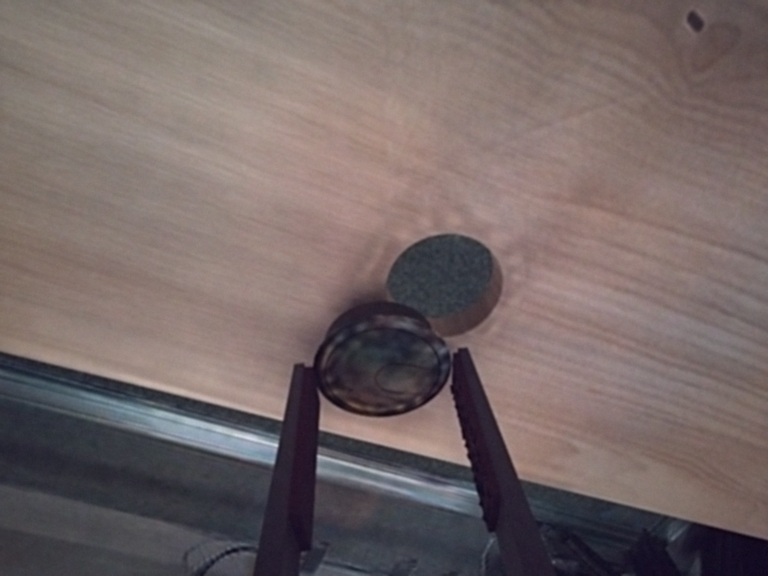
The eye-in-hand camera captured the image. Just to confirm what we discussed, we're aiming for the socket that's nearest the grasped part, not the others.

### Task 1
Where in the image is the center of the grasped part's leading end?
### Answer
[379, 346]
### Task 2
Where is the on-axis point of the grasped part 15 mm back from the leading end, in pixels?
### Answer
[382, 374]
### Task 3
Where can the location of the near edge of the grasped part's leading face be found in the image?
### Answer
[369, 301]
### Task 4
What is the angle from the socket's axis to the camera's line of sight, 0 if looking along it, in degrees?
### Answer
30°
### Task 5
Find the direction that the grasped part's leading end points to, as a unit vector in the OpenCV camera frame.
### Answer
[-0.06, -0.56, 0.82]
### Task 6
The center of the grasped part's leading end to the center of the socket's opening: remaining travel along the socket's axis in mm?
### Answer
10.1 mm
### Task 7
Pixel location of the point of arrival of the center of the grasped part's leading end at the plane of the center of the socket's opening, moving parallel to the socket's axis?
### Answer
[379, 331]
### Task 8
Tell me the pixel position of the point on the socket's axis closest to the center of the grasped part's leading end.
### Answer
[448, 302]
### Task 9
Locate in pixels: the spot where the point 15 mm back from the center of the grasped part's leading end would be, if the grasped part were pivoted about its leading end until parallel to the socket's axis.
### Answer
[381, 370]
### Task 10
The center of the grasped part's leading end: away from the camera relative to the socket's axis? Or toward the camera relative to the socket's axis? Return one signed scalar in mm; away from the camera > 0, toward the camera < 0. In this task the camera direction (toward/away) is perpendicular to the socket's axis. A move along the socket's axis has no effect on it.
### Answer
13.6
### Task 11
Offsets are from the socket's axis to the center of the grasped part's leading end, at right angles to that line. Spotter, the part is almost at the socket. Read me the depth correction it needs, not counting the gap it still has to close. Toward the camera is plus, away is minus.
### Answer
+13.6 mm
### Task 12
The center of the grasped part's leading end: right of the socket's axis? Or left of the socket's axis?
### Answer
Left
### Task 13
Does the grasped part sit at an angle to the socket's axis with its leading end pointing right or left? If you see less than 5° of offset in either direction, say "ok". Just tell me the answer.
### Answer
ok
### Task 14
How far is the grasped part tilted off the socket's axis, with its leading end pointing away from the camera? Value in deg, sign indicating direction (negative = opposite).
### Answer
-6
